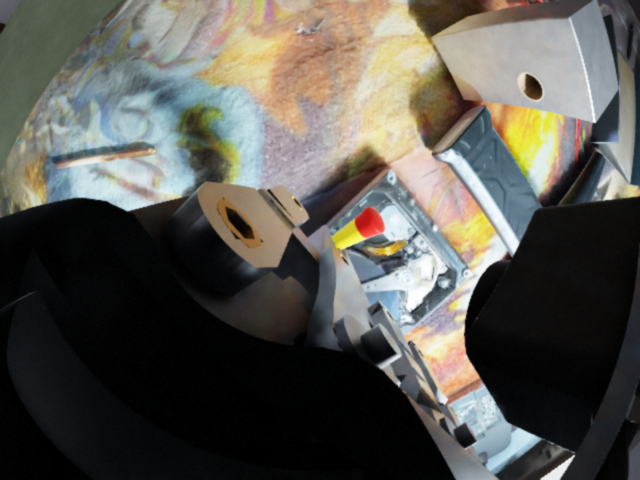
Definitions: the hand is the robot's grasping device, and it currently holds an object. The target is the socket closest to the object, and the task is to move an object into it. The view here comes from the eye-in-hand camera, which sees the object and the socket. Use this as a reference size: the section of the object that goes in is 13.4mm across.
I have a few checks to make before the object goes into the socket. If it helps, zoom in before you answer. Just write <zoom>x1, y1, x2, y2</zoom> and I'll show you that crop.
<zoom>300, 50, 600, 350</zoom>
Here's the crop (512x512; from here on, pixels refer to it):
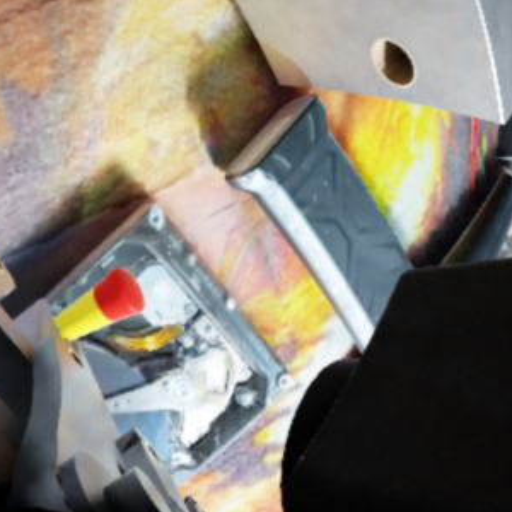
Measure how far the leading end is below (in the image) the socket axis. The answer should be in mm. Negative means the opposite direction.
0.4
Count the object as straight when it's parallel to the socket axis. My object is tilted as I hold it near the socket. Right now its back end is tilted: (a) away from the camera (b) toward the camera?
a
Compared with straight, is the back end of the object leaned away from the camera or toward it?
Away from the camera
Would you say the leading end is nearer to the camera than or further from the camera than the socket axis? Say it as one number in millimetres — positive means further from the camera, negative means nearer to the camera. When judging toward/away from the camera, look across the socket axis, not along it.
0.1
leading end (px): (133, 287)
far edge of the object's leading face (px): (141, 282)
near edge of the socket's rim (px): (405, 52)
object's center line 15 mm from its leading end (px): (89, 313)
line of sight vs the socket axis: 44 degrees
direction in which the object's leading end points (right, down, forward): [0.69, -0.44, -0.57]
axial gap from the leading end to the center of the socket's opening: 116.3 mm
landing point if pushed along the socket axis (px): (394, 64)
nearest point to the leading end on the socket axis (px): (132, 285)
